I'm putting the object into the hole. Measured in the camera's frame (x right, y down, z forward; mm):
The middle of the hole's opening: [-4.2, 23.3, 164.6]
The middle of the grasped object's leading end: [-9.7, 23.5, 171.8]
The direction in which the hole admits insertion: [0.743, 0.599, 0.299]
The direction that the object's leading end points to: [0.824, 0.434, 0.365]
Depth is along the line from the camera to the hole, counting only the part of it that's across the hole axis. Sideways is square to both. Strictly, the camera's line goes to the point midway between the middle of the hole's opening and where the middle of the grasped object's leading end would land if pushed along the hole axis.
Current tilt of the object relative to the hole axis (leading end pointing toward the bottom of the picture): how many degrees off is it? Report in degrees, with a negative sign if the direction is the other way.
-10.9
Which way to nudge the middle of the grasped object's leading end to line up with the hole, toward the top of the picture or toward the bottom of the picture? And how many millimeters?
2 mm up
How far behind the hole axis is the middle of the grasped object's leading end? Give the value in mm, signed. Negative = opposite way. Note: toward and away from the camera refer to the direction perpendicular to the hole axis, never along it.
9
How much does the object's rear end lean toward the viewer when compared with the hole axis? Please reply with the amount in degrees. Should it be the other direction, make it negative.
2.9
